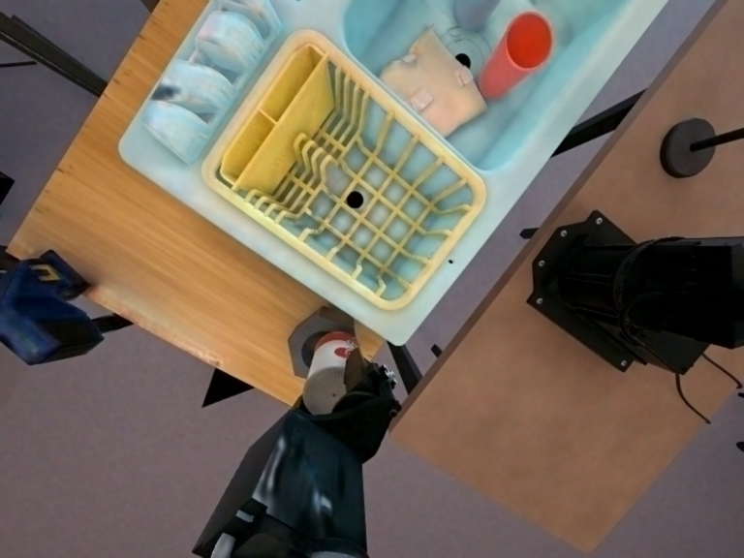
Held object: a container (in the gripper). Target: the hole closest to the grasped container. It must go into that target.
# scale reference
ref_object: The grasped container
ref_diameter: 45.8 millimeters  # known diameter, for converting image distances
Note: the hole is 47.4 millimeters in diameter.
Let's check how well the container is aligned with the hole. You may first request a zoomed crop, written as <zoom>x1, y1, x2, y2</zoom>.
<zoom>280, 300, 400, 420</zoom>
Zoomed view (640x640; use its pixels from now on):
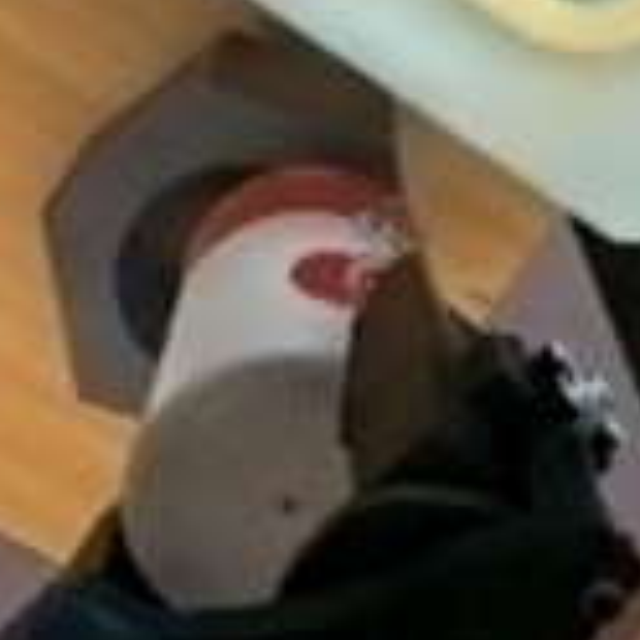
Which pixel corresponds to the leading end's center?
[309, 279]
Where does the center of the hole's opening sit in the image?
[236, 278]
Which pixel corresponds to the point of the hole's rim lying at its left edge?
[115, 263]
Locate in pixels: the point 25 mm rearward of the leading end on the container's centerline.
[302, 360]
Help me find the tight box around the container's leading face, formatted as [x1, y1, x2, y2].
[184, 165, 432, 388]
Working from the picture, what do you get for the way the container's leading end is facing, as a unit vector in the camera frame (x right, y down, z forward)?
[-0.10, -0.22, 0.97]
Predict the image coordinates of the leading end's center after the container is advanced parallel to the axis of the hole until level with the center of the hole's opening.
[313, 242]
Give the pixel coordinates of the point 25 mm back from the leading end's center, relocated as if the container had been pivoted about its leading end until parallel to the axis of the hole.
[302, 350]
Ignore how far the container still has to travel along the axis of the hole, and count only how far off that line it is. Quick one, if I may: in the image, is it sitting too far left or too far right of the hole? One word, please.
right
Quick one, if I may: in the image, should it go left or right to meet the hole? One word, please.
left
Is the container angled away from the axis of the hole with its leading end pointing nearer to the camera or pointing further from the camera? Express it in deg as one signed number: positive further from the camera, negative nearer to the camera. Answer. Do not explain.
-4
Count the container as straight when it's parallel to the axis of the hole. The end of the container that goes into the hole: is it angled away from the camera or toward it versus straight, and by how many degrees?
Toward the camera, 4°
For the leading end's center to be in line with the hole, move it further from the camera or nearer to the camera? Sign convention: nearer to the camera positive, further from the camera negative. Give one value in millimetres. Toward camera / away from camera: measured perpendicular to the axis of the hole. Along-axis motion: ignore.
-9.5
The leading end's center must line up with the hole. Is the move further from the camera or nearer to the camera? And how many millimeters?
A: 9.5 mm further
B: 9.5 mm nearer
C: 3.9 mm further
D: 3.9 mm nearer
A
